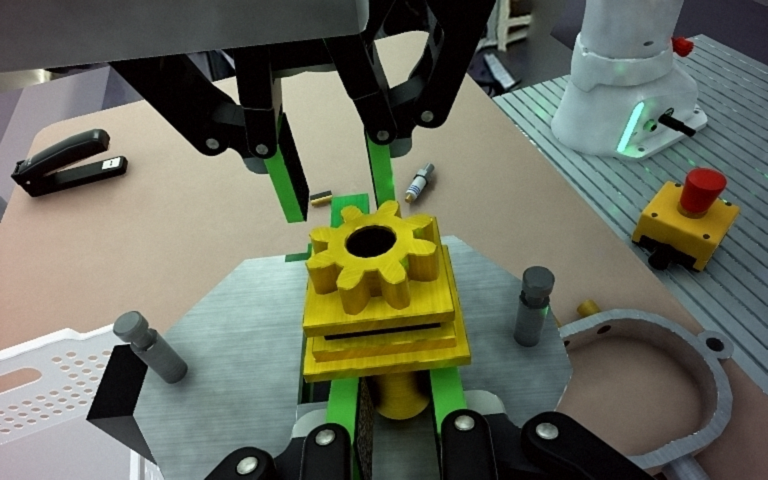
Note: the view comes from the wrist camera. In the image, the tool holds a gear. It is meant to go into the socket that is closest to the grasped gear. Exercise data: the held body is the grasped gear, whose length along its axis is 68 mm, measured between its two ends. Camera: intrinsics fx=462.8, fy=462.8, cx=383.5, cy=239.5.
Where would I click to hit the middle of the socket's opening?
[347, 354]

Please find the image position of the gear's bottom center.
[400, 389]

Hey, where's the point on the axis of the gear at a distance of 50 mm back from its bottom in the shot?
[380, 289]

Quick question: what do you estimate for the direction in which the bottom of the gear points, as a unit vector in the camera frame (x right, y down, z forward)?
[0.13, 0.76, 0.64]

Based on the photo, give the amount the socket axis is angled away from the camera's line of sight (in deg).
31°

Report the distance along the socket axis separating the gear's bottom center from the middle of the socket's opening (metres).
0.009 m

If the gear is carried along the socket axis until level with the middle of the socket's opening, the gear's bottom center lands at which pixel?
[403, 400]

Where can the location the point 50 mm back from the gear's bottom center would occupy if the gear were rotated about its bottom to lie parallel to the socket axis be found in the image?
[383, 308]

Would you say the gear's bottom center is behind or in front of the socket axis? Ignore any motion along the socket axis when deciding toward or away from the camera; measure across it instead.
In front

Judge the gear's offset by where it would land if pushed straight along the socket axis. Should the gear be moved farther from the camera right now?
Yes

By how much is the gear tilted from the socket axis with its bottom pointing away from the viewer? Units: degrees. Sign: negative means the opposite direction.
-7

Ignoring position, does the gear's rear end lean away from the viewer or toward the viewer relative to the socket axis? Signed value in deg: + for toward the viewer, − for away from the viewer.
-7

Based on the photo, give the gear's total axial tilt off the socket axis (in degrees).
7°
